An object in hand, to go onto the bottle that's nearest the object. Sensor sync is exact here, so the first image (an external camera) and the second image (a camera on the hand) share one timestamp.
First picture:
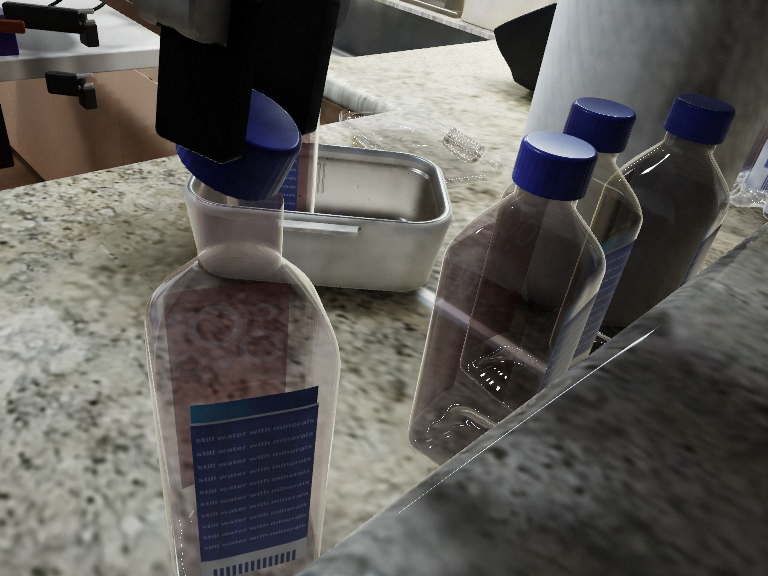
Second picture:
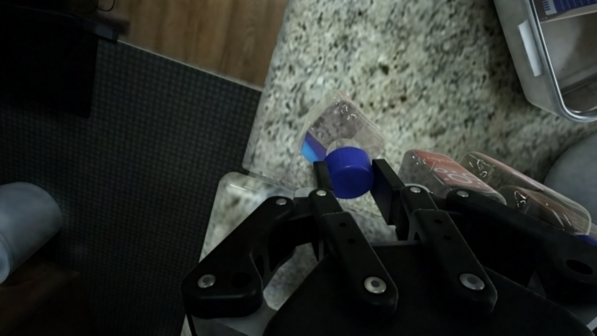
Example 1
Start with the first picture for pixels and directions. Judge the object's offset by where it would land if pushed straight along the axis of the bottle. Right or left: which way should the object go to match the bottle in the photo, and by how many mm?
Right, 2.4 mm

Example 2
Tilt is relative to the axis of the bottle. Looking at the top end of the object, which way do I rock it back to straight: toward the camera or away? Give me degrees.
Away from the camera, 11°

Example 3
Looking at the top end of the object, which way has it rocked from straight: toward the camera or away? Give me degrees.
Toward the camera, 11°

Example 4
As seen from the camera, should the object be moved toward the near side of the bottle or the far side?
near

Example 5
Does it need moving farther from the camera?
No.

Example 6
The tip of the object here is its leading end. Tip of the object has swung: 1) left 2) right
1

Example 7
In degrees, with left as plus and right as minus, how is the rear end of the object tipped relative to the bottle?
-22°

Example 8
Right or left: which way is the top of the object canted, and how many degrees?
Right, 22 degrees
